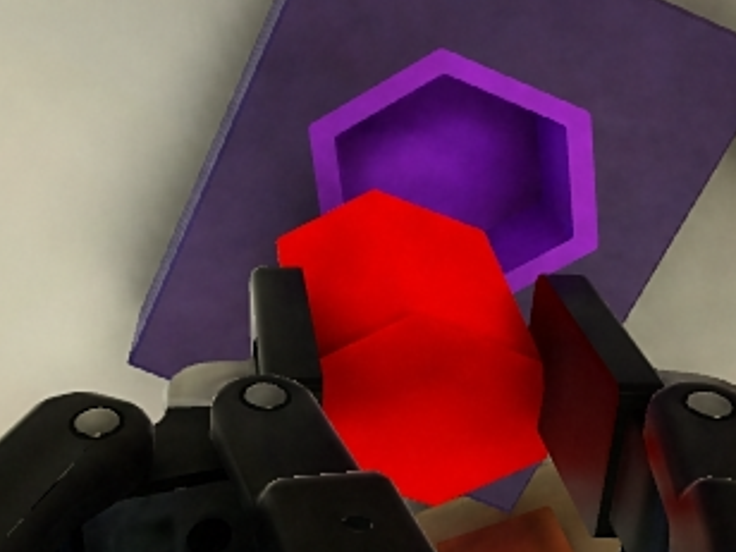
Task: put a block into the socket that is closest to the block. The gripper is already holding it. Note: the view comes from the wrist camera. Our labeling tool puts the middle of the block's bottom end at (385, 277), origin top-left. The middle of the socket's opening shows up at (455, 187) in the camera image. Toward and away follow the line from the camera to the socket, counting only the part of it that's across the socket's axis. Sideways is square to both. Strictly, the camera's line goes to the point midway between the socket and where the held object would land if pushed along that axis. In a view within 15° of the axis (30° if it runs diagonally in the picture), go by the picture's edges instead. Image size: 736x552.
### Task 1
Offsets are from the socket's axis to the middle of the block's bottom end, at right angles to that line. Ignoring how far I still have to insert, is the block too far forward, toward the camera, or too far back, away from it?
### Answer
It's too far back.
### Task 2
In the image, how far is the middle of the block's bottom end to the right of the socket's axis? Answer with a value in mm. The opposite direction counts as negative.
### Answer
-17.5
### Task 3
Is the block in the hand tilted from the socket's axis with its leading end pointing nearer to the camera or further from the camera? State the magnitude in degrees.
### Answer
Nearer, 10°
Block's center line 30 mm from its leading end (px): (413, 377)
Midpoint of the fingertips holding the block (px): (411, 319)
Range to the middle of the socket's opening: 21.0 cm
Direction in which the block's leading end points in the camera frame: [-0.01, -0.50, 0.87]
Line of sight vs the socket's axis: 19°
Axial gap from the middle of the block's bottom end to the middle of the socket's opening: 10.4 mm
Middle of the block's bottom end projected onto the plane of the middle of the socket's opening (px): (379, 257)
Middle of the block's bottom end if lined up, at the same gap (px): (465, 204)
